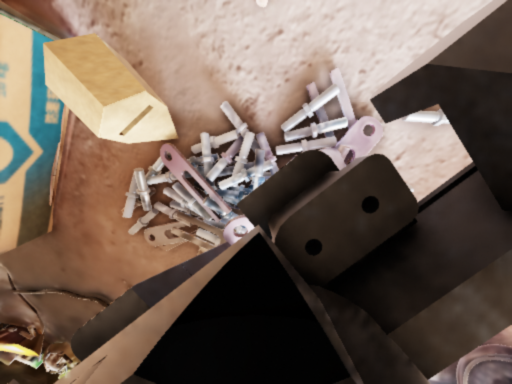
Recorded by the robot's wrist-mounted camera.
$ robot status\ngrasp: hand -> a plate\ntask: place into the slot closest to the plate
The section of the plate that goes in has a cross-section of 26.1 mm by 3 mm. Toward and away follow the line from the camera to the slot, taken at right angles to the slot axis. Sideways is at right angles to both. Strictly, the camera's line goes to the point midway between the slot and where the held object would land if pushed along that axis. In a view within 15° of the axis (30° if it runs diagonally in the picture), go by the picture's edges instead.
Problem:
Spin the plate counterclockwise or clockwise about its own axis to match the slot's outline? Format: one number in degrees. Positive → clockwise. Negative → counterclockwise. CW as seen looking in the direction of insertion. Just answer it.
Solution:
9
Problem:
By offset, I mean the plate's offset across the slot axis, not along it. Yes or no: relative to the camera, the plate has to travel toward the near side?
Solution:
No
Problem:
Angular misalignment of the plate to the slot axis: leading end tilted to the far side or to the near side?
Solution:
Near side
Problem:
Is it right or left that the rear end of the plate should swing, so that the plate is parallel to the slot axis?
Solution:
Left
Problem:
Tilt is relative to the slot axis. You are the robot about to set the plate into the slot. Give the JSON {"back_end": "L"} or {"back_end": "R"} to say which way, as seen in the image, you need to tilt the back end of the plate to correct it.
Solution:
{"back_end": "L"}
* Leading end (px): (230, 220)
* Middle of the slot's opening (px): (136, 120)
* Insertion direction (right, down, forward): [-0.65, -0.75, -0.14]
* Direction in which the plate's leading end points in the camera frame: [-0.61, -0.70, -0.38]
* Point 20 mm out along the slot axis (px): (158, 144)
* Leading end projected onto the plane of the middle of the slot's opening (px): (126, 108)
